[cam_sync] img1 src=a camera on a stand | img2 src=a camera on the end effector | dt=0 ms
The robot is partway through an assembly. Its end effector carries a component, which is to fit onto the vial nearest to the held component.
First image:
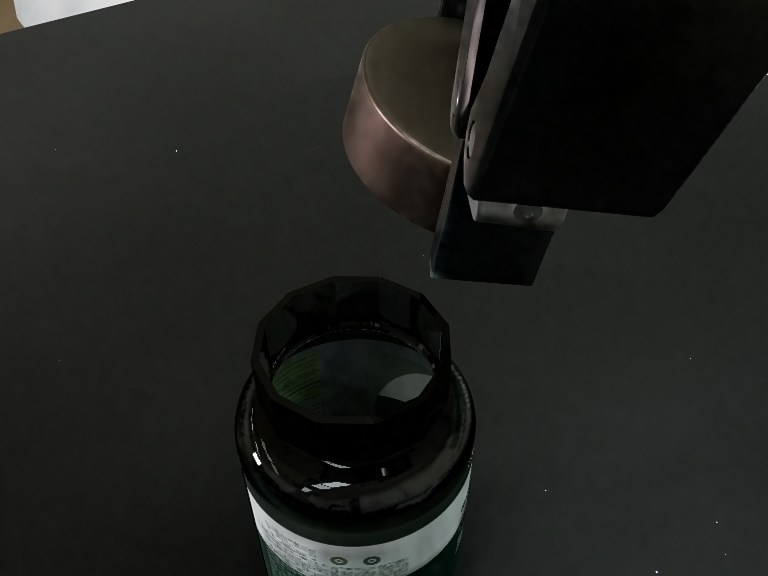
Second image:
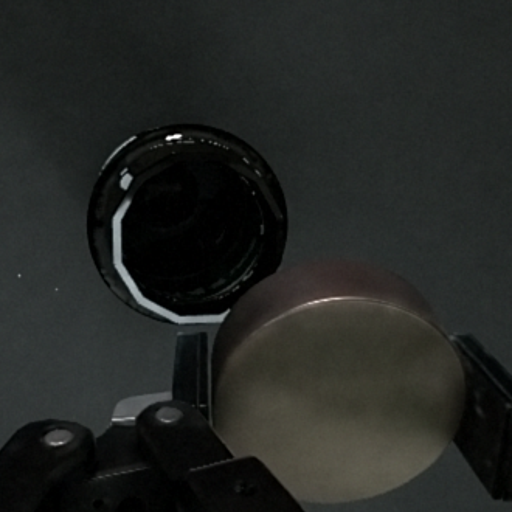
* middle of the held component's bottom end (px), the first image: (457, 155)
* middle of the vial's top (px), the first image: (351, 342)
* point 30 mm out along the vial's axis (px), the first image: (347, 246)
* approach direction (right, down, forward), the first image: [0.00, 0.72, 0.69]
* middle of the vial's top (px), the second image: (199, 240)
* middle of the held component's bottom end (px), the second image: (326, 361)
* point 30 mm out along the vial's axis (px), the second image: (214, 259)
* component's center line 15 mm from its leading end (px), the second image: (337, 401)
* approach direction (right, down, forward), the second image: [-0.15, -0.19, 0.97]
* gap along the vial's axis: 36 mm
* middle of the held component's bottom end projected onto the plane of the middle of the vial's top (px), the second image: (288, 321)
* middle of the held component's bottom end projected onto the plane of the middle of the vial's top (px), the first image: (448, 271)
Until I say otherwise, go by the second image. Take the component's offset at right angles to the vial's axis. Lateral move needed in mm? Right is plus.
-26 mm
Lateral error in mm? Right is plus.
26 mm
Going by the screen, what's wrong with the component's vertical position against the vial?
It's low
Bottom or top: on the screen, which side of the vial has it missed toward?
bottom
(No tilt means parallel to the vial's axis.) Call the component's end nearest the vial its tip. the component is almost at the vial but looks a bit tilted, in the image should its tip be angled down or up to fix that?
its tip should be angled down.
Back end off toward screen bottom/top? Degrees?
Toward screen bottom, 16°
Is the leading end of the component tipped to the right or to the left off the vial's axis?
right
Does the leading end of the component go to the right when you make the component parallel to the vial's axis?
no
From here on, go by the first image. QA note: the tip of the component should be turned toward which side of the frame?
Right
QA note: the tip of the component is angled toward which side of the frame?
Left
